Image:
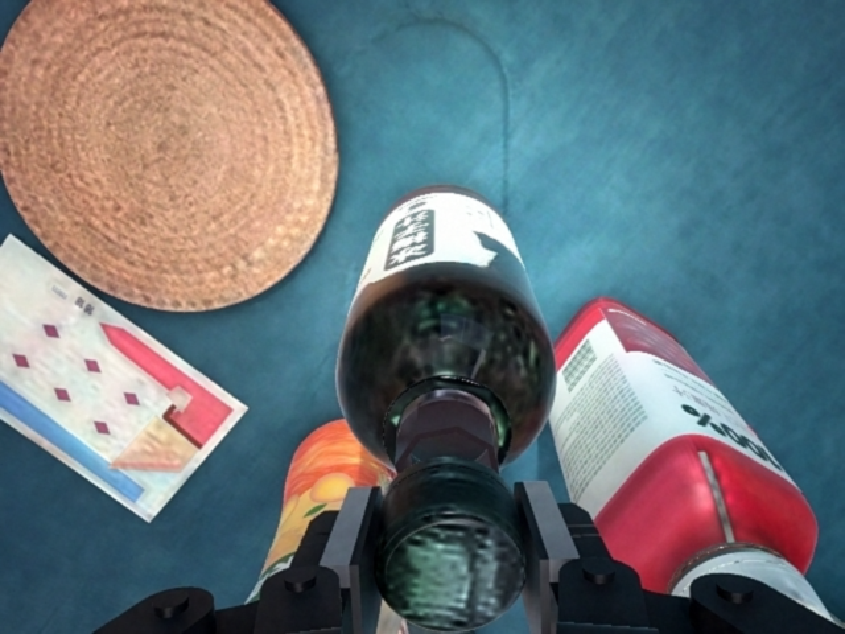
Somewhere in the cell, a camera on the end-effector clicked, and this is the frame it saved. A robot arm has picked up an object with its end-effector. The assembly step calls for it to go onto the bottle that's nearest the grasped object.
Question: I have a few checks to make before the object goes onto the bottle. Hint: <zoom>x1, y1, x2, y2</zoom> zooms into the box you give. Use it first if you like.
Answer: <zoom>320, 310, 600, 590</zoom>
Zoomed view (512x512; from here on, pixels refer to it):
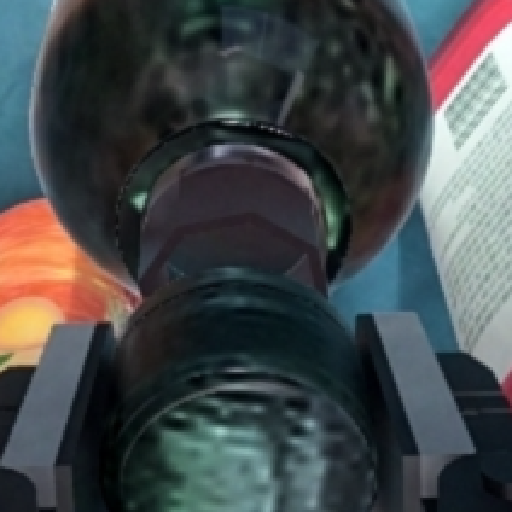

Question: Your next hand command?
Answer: Move the object 3 mm toward the camera. Then slide it straight on.
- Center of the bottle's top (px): (234, 297)
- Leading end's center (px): (235, 374)
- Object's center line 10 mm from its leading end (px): (237, 431)
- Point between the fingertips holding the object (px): (238, 419)
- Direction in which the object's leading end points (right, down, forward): [0.01, -0.35, 0.94]
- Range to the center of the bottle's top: 16.1 cm
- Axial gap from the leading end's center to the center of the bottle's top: 11 mm
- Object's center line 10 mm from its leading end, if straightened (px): (237, 431)
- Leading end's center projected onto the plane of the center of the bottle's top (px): (234, 320)
